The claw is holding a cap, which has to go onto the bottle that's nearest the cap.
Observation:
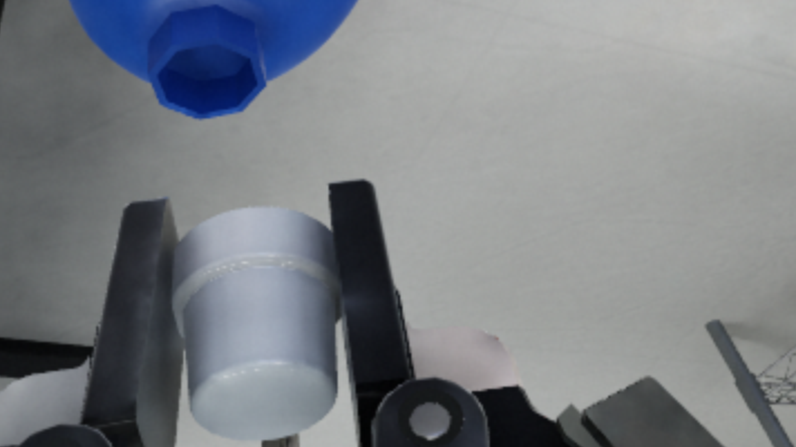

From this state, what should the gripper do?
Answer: Tilt the cap's back end 4° away from the viewer, pivoting on its leading end. Shift the cap 6.6 mm to the left and 4.6 mm toward the viewer. Then push it straight on.
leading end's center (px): [256, 260]
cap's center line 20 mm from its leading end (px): [264, 381]
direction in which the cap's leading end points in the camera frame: [-0.15, -0.65, 0.75]
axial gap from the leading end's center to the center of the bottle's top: 33.4 mm
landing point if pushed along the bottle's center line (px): [247, 97]
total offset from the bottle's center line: 8.0 mm
